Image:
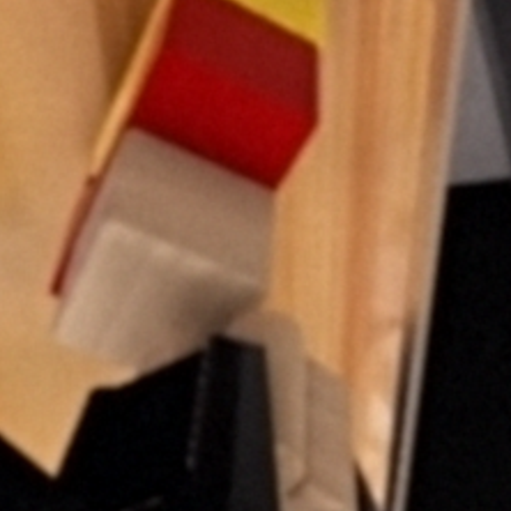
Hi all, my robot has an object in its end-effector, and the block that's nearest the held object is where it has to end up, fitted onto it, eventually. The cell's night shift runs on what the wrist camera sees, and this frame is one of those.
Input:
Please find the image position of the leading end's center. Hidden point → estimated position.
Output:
[245, 373]

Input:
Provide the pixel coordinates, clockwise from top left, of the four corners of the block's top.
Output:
[103, 222], [274, 293], [201, 400], [46, 343]

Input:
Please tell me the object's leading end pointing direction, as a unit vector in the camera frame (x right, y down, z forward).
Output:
[0.04, -0.77, 0.64]

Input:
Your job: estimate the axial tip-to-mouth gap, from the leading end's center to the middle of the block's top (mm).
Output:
10 mm

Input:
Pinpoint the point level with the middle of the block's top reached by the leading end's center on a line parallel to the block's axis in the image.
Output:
[249, 328]

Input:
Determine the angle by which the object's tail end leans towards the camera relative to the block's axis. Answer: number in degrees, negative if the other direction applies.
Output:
-2

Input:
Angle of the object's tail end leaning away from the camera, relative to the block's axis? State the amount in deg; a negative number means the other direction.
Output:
2

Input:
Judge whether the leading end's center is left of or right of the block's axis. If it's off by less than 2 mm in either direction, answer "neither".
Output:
right

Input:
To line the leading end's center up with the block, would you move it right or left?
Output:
left
